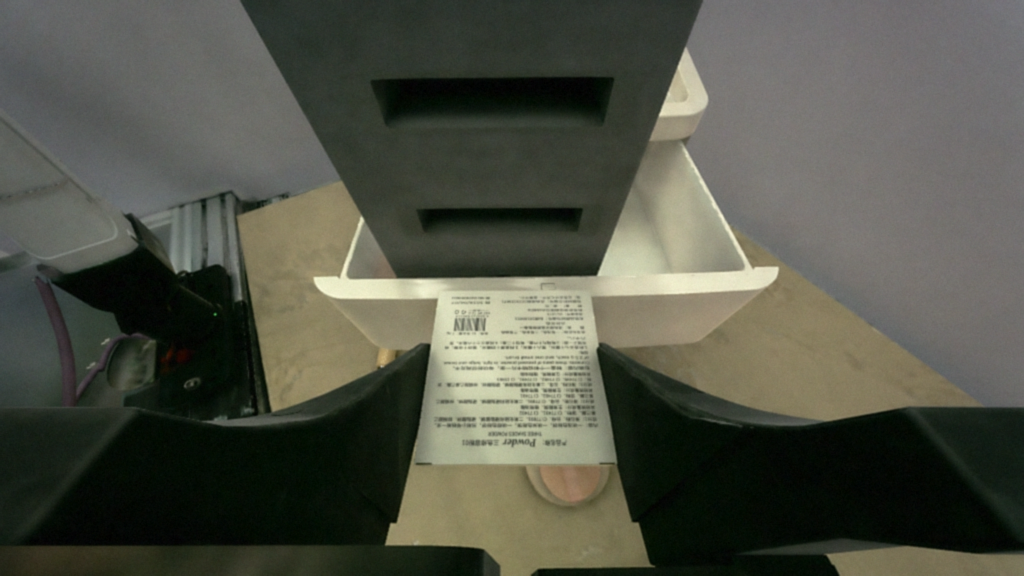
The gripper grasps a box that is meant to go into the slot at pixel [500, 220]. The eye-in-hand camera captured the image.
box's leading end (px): (514, 297)
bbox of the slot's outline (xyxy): [415, 207, 583, 232]
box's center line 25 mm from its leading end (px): (514, 341)
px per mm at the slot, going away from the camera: 1.5
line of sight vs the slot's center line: 45 deg
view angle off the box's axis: 60 deg
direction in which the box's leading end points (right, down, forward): [0.00, -0.85, 0.53]
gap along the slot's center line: 25 mm
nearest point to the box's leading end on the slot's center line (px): (498, 260)
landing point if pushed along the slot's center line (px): (514, 260)

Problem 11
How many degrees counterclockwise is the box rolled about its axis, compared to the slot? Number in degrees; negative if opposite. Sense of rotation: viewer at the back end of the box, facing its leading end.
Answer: 0

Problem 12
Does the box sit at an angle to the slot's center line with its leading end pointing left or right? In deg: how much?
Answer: 0 deg

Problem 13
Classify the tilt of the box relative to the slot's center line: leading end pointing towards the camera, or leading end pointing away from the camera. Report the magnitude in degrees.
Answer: 1 deg towards

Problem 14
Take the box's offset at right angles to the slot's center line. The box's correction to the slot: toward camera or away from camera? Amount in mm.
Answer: Toward camera, 31 mm.

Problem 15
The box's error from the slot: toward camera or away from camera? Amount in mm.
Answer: Away from camera, 31 mm.
